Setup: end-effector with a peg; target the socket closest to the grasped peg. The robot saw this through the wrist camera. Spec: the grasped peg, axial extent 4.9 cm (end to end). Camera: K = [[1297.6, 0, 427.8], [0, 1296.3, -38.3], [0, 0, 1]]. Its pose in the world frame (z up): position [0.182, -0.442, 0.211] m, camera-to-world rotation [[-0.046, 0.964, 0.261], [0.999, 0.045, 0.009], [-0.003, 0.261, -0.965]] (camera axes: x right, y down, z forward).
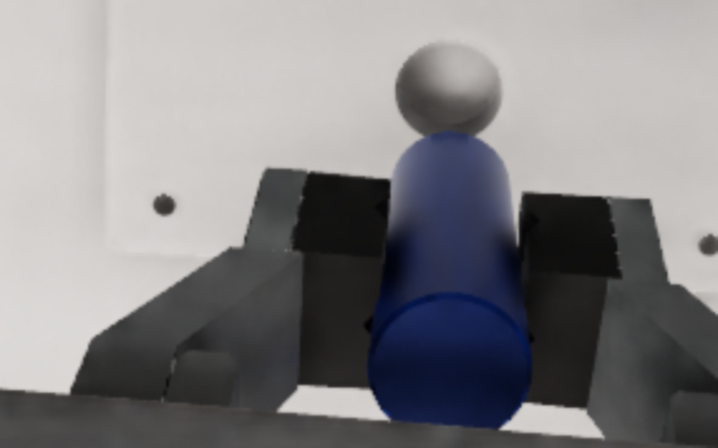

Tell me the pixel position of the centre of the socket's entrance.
(449, 91)
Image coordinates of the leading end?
(450, 187)
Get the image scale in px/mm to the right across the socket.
6.2
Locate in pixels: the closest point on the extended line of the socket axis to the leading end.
(452, 186)
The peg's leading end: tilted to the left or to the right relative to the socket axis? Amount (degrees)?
1° right
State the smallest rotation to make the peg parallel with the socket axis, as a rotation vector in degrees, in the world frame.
[-1, 4, 0]
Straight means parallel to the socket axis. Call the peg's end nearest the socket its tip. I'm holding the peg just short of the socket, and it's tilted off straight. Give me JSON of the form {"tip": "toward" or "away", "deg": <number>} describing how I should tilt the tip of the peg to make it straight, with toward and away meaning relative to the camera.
{"tip": "toward", "deg": 4}
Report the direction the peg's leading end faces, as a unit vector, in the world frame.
[0.07, 0.02, -1.00]
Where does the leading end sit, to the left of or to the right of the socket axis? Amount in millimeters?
0.3 mm left
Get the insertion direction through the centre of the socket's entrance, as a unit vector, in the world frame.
[0.00, 0.00, -1.00]
